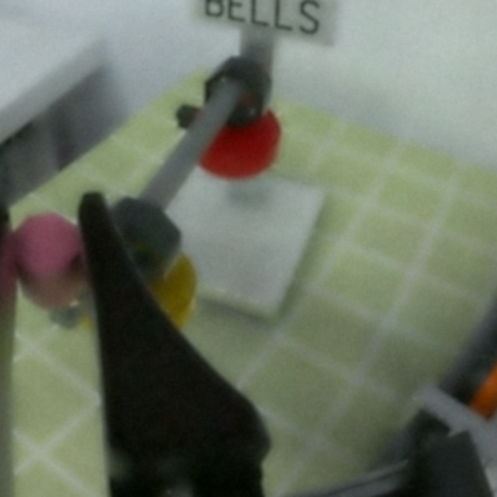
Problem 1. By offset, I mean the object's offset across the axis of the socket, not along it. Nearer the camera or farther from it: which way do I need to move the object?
Farther from it.

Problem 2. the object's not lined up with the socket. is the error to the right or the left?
to the left

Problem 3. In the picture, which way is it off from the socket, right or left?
left

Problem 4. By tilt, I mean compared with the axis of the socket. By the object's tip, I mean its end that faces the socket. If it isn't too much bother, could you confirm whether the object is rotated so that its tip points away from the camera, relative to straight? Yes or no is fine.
Yes
